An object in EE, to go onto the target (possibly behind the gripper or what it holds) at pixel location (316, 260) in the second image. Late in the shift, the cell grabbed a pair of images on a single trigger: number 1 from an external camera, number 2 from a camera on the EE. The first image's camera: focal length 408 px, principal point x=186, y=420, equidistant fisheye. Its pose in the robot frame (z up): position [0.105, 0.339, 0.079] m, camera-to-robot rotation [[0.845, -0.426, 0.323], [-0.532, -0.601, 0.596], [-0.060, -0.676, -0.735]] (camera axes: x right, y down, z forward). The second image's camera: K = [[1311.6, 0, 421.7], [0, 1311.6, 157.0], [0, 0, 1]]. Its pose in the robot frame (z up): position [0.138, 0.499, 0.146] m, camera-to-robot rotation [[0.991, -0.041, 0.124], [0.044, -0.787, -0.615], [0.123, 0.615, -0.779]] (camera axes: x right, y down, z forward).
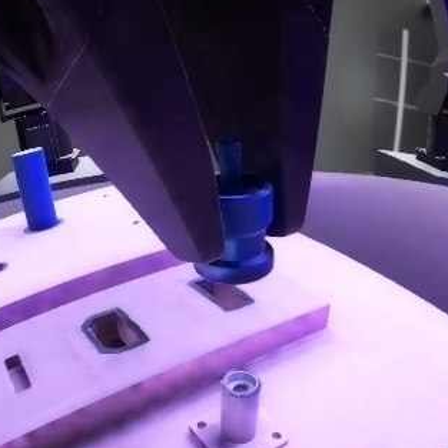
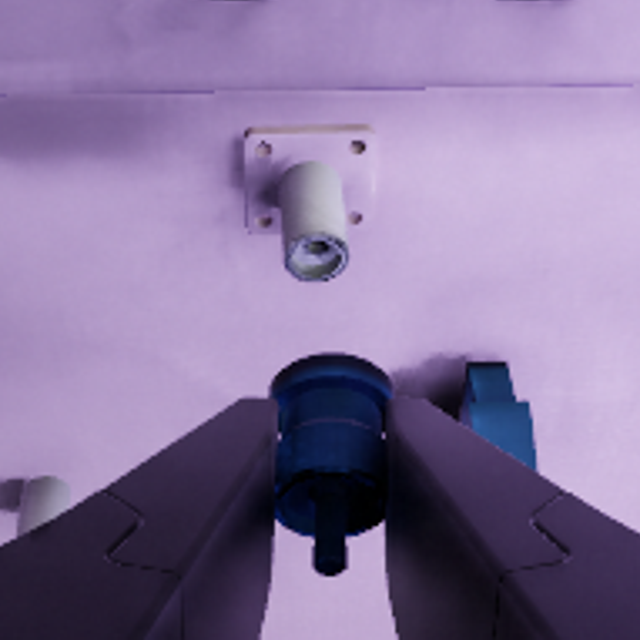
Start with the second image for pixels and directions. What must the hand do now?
Swing the object's back end 5° right and 3° toward the camera, pivoting on its leading end. Shift the object 3.2 mm away from the camera. Then guide it straight on.
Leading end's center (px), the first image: x=233, y=264
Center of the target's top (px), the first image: x=241, y=382
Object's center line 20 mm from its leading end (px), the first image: x=229, y=153
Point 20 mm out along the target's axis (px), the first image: x=244, y=296
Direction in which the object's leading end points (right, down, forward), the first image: [0.10, 0.61, 0.79]
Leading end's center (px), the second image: x=331, y=391
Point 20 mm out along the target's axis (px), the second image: x=327, y=378
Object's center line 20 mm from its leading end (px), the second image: x=330, y=551
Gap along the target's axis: 24.8 mm
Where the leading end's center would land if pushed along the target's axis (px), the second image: x=318, y=240
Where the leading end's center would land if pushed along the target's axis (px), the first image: x=232, y=373

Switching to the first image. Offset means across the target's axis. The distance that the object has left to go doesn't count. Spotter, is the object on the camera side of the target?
No

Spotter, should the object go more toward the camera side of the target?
Yes
